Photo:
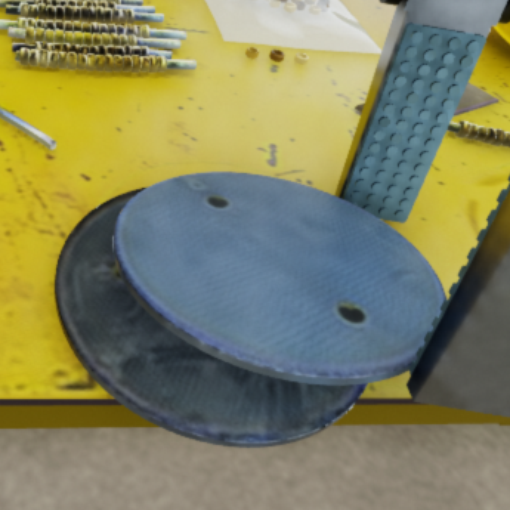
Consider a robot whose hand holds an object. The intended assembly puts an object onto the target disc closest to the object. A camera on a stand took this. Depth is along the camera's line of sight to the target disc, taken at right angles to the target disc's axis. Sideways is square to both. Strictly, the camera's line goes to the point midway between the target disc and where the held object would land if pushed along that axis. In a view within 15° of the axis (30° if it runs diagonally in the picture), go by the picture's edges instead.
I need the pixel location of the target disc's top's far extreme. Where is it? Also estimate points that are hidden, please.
(260,199)
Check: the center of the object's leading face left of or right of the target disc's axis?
Right
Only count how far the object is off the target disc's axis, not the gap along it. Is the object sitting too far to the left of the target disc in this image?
No
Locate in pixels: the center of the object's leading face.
(274,258)
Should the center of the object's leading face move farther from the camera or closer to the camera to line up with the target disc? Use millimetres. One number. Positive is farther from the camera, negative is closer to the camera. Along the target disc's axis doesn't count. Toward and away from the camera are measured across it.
-9.7
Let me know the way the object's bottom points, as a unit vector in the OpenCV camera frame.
[-0.13, 0.83, 0.55]
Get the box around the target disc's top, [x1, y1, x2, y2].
[55, 183, 377, 441]
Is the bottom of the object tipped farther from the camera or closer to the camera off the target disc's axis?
Closer
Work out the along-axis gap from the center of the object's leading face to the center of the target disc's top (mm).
9.5 mm
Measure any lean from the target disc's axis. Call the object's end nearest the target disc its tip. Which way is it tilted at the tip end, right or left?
right
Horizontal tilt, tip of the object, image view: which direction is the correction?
Left
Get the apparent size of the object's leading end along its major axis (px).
343 px
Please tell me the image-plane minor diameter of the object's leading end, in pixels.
187 px
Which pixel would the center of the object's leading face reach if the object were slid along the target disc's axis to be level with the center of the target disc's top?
(264,281)
